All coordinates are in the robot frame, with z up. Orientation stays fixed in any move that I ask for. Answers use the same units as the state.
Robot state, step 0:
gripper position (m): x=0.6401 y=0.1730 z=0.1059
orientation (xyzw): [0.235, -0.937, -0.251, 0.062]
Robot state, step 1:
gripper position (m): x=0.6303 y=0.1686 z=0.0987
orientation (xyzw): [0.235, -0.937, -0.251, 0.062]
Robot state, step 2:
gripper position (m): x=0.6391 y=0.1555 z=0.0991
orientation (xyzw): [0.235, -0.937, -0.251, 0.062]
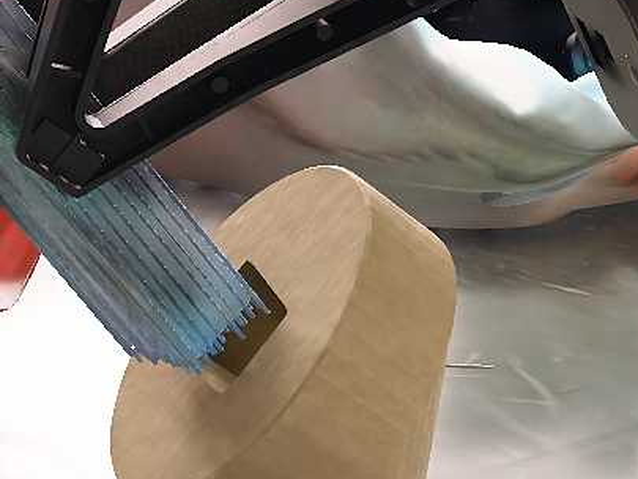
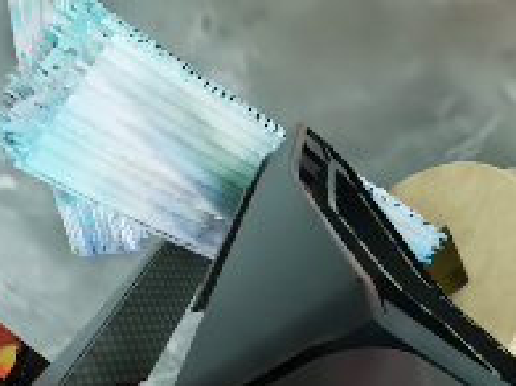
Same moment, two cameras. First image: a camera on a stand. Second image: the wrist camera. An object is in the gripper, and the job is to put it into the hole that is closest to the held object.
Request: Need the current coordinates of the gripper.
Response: x=0.6391 y=0.1555 z=0.0991
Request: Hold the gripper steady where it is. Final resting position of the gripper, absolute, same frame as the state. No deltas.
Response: x=0.6391 y=0.1555 z=0.0991
